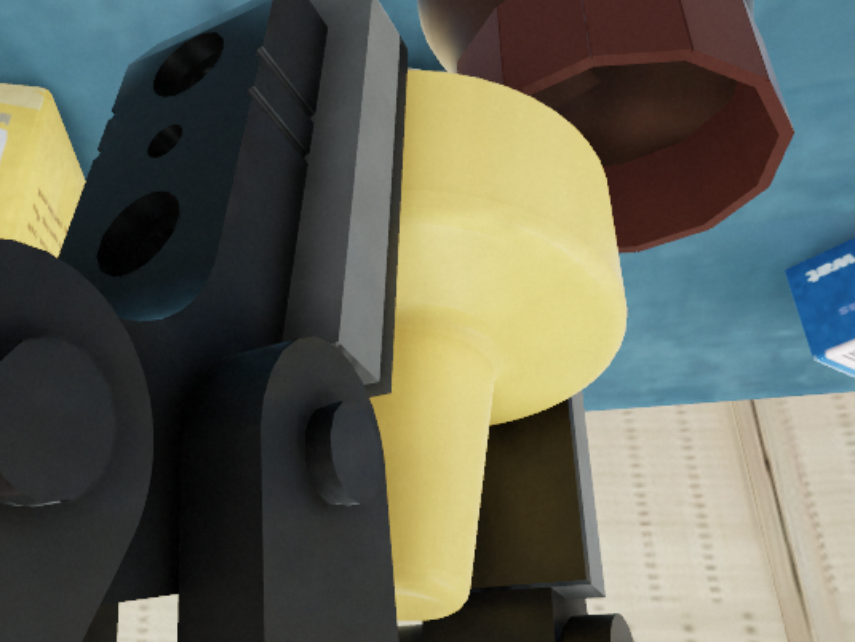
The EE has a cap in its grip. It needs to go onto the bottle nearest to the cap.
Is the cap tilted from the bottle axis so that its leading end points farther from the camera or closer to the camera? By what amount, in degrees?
3° farther
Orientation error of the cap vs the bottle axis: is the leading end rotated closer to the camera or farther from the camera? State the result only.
farther
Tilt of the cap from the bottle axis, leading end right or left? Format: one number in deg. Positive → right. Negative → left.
1
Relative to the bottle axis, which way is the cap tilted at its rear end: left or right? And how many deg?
1° left
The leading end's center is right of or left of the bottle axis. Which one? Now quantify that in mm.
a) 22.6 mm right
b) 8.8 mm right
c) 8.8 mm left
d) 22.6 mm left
d
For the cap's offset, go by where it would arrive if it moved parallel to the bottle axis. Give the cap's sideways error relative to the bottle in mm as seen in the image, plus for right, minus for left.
-22.6 mm
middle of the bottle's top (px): (618, 168)
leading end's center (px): (410, 215)
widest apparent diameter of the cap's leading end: 387 px
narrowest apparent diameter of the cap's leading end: 248 px
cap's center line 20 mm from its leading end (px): (404, 380)
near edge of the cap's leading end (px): (375, 69)
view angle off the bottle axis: 52°
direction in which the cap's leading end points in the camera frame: [0.07, -0.79, 0.60]
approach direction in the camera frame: [0.05, -0.83, 0.56]
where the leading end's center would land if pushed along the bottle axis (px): (410, 166)
